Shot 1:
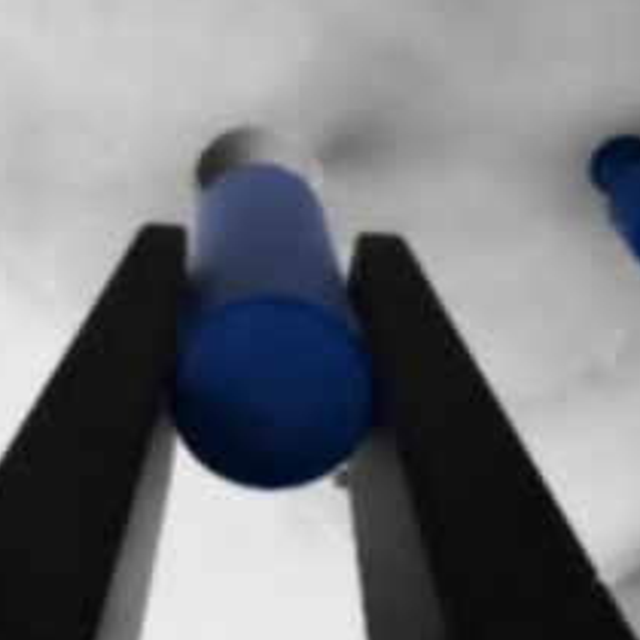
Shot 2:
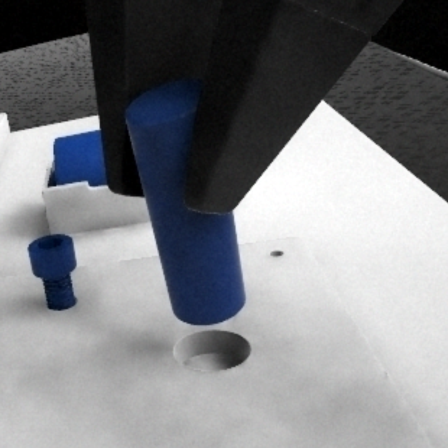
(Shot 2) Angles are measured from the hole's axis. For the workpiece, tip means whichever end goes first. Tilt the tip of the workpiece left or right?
Left
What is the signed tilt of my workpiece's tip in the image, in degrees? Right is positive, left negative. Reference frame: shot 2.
6°
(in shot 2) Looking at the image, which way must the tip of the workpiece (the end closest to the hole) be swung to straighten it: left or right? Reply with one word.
left
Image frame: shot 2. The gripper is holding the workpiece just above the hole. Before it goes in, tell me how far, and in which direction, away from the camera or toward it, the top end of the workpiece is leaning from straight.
10 degrees, toward the camera
